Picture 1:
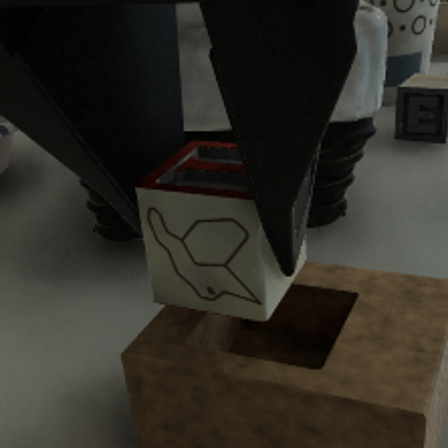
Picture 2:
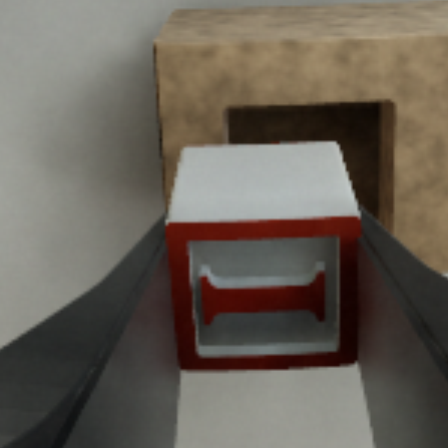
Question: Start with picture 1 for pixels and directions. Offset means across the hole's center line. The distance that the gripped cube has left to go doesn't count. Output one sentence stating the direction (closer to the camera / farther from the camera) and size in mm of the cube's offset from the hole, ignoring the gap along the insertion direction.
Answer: The cube is 2.7 mm farther from the camera.
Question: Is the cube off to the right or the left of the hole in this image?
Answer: The left
